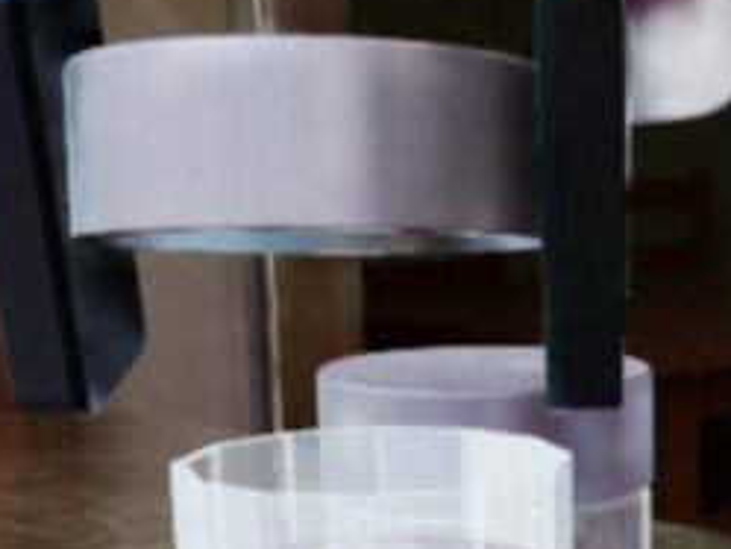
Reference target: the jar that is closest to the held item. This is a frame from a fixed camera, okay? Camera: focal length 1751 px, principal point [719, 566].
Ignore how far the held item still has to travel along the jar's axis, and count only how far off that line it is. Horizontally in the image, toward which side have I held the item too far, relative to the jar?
The left.
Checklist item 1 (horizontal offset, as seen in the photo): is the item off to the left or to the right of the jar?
Left
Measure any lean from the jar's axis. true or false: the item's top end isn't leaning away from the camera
false
